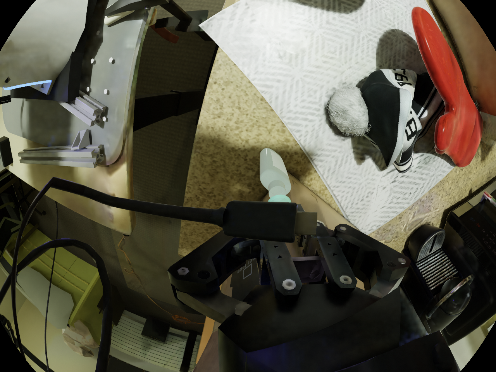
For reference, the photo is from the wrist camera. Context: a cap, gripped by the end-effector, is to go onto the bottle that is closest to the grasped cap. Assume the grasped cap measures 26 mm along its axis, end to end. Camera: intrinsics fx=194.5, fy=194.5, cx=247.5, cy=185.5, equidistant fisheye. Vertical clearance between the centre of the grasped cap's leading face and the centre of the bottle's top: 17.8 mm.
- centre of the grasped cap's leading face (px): (279, 203)
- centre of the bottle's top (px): (277, 193)
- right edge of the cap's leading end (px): (291, 201)
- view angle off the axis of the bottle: 31.4 degrees
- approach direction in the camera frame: [0.05, -0.48, 0.88]
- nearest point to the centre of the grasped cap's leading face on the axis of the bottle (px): (279, 203)
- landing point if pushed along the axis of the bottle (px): (277, 193)
